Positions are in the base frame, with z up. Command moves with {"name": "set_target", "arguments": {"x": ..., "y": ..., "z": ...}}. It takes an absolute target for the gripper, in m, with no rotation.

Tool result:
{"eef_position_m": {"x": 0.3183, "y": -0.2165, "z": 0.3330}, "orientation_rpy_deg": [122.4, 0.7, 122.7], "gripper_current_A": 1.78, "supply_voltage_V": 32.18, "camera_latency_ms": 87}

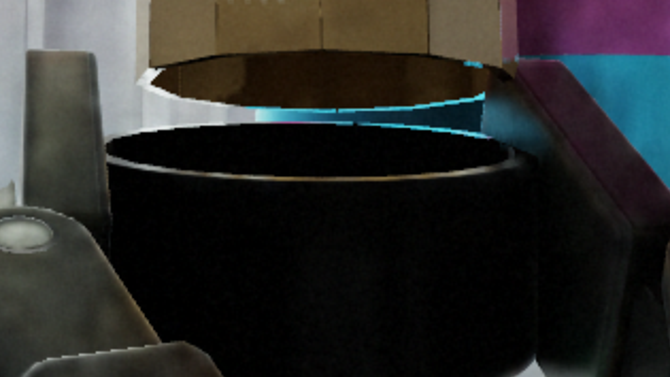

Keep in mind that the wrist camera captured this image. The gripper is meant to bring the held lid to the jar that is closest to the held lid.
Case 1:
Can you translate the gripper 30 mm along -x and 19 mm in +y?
{"name": "set_target", "arguments": {"x": 0.2883, "y": -0.1975, "z": 0.3330}}
